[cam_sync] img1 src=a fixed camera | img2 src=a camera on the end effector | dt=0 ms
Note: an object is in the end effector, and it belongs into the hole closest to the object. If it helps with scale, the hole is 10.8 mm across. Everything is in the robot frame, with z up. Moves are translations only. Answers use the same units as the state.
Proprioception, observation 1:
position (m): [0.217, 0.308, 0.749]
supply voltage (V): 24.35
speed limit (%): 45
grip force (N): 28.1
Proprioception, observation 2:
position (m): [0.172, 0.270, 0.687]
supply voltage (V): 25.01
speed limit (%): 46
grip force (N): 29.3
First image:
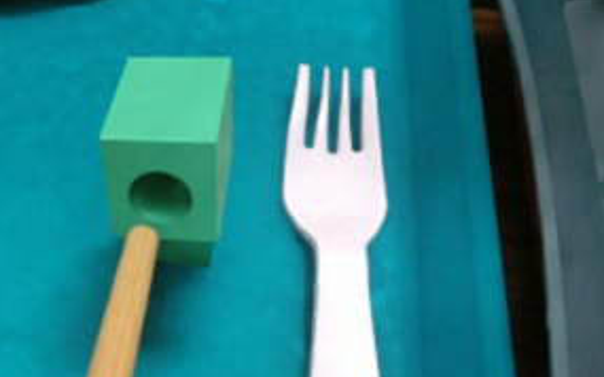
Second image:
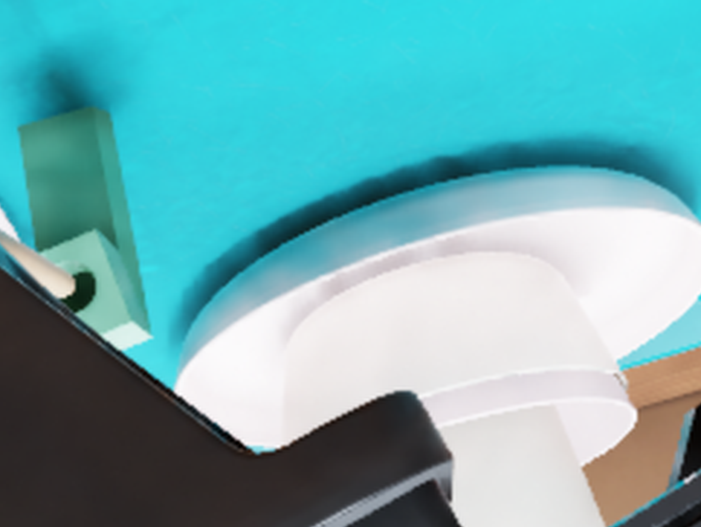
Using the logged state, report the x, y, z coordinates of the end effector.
[0.172, 0.270, 0.687]
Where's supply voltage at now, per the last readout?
25.01 V
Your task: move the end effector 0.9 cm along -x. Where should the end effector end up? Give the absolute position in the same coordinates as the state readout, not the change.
[0.163, 0.270, 0.687]
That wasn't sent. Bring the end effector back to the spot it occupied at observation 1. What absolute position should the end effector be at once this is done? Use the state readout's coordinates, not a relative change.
[0.217, 0.308, 0.749]
